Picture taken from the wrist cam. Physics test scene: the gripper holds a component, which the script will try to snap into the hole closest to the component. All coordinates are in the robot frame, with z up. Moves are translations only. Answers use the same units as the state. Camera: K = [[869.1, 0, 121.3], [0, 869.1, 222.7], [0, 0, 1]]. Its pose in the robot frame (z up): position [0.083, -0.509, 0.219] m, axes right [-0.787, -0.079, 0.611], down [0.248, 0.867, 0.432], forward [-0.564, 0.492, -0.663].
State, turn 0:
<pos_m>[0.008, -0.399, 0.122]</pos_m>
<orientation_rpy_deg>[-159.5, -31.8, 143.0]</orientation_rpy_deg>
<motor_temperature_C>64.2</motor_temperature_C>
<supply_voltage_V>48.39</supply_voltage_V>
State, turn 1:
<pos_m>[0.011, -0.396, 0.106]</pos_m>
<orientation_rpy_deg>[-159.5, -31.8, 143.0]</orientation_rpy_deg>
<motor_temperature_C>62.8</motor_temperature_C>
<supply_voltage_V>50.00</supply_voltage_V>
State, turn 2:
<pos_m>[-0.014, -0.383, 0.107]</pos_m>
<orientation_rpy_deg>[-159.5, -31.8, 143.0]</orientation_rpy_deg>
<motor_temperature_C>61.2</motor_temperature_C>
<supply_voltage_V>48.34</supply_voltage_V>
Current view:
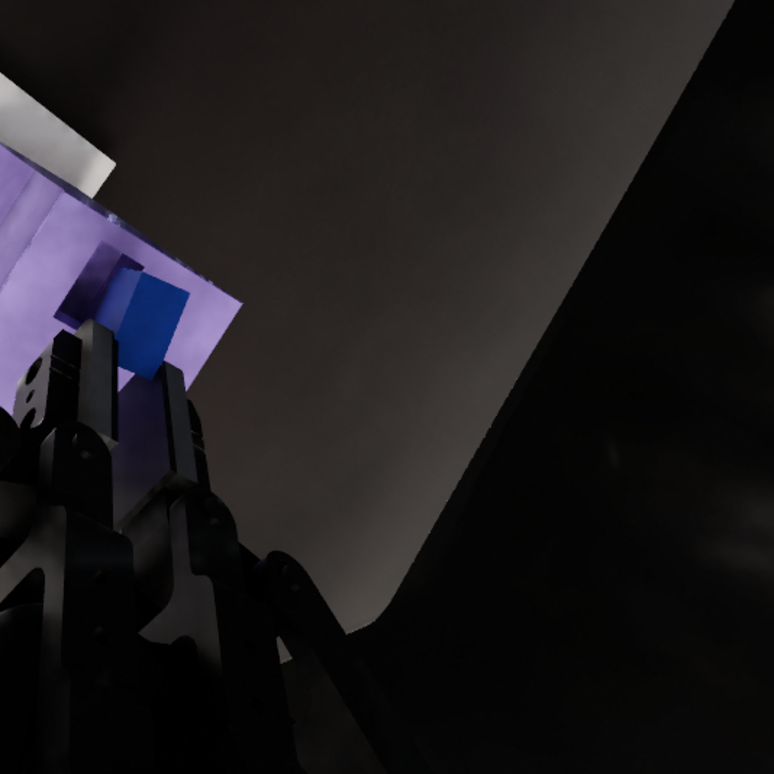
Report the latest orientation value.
[-159.5, -31.8, 143.0]
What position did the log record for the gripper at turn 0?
[0.008, -0.399, 0.122]
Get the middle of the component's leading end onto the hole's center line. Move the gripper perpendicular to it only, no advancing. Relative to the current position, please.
[0.001, -0.004, -0.002]
